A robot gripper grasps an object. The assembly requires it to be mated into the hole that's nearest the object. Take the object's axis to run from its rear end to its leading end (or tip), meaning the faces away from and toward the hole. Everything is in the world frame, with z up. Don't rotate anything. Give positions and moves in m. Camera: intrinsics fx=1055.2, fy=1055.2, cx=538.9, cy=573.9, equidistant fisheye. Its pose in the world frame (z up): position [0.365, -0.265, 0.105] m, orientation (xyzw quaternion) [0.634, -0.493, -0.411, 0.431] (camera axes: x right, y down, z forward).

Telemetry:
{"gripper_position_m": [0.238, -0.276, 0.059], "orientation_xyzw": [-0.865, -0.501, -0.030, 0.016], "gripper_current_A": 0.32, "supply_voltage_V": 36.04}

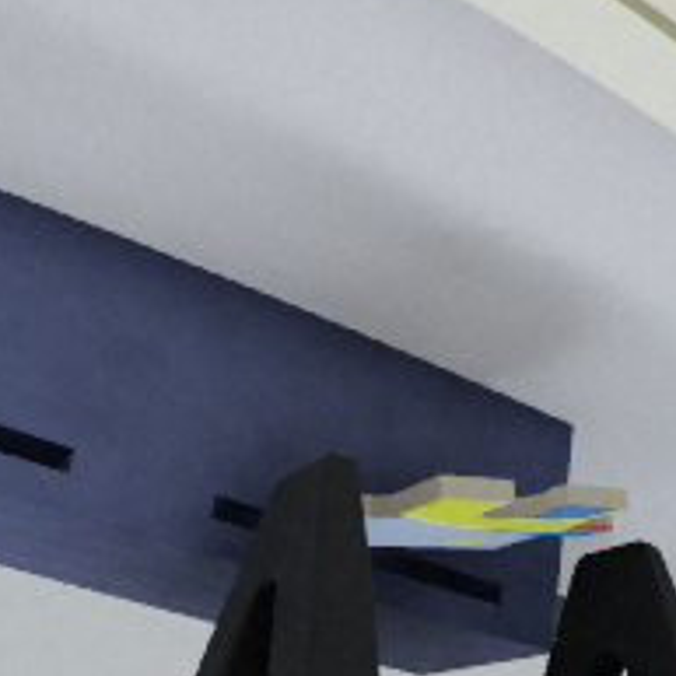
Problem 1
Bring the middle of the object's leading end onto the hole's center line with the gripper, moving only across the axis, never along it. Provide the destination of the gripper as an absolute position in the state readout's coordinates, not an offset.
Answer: [0.240, -0.273, 0.061]
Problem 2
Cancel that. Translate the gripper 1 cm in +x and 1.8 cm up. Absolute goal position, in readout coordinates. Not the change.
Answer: [0.248, -0.276, 0.077]
